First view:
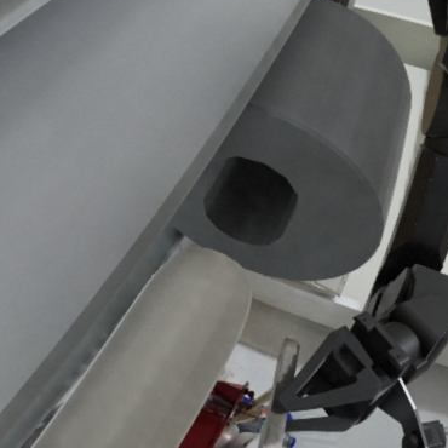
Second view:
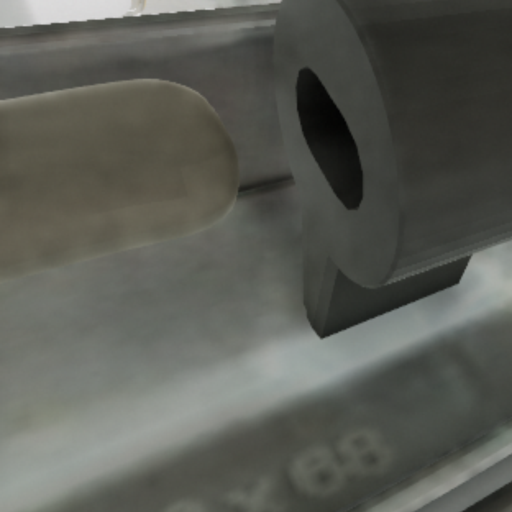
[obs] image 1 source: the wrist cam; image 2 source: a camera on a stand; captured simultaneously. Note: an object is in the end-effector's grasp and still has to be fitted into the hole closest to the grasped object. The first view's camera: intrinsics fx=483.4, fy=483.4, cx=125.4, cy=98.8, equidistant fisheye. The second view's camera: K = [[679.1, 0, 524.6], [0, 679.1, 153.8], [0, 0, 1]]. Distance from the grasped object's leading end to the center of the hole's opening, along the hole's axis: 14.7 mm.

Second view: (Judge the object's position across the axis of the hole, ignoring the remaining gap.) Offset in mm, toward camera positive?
-1.3 mm

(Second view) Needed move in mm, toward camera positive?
1.3 mm

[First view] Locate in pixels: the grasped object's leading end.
(218, 268)

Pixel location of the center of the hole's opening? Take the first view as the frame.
(247, 206)

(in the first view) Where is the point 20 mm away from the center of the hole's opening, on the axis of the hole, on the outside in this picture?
(197, 298)

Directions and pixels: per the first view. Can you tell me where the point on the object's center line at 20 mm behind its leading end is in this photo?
(155, 375)

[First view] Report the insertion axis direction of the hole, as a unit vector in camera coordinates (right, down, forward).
[0.52, -0.63, 0.57]

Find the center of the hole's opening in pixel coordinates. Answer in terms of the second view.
(327, 138)

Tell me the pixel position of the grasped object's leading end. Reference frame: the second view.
(225, 142)

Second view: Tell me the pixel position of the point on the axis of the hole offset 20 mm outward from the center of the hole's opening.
(192, 166)

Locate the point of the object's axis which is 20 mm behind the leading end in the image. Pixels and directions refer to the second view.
(68, 179)

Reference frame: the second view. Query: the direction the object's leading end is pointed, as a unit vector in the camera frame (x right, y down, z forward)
[0.78, -0.25, 0.58]

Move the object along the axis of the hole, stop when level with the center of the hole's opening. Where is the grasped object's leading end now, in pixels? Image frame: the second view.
(321, 123)

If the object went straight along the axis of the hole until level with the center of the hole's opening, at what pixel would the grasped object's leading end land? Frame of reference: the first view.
(254, 200)

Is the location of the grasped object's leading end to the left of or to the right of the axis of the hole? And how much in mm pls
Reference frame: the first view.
Right, 0.6 mm

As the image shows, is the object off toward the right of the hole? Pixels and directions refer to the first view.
Yes
